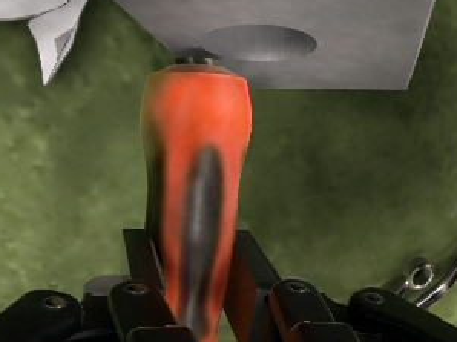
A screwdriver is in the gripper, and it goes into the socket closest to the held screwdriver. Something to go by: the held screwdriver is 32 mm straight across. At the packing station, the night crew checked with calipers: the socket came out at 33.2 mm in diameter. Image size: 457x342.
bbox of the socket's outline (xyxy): [199, 24, 317, 61]
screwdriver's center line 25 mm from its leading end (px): (194,147)

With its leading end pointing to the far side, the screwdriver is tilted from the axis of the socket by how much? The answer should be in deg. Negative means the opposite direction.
-8

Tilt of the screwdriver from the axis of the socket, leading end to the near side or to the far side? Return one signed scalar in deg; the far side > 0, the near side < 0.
-8

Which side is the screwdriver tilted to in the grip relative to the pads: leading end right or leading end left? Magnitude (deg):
0°
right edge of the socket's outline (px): (316,47)
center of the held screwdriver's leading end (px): (197,61)
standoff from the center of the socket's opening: 4.4 mm
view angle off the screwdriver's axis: 82°
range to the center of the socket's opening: 16.6 cm
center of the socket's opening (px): (258,44)
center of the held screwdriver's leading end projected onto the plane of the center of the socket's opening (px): (197,46)
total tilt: 8°
